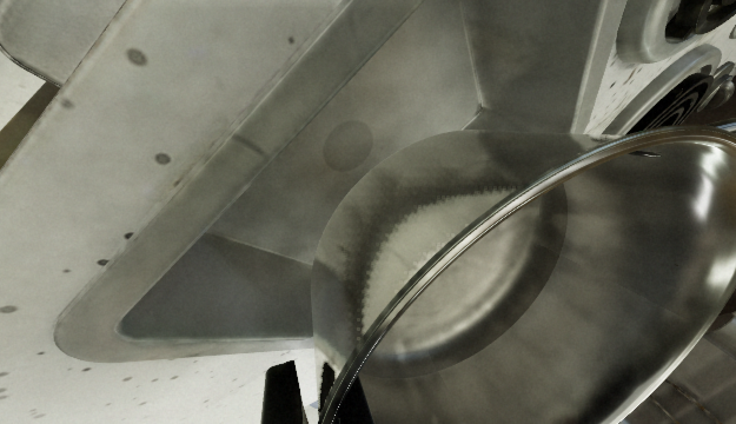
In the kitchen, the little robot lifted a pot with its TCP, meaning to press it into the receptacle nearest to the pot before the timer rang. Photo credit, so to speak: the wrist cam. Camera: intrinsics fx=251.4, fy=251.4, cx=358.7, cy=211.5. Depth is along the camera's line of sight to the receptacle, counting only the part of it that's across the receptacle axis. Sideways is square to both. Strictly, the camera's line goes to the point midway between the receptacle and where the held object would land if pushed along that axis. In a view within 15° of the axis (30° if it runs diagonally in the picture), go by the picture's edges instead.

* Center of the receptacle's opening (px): (412, 212)
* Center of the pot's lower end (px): (433, 257)
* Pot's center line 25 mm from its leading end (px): (467, 292)
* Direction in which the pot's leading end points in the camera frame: [-0.28, -0.39, 0.88]
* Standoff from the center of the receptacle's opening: 26.2 mm
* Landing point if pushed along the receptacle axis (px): (401, 221)
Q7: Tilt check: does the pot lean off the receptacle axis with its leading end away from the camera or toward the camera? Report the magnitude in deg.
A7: 24° away
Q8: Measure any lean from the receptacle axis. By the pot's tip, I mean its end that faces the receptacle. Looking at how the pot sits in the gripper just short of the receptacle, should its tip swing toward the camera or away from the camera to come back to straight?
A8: Its tip should swing 24° toward the camera.
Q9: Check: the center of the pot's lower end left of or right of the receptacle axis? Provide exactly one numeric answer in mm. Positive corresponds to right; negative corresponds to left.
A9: -7.7
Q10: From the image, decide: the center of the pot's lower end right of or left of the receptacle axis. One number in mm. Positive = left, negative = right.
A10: 7.7
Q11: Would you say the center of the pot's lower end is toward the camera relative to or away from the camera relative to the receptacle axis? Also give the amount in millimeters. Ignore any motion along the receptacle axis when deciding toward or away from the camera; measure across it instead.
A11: 0.1 mm away
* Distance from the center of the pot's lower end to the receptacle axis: 7.7 mm
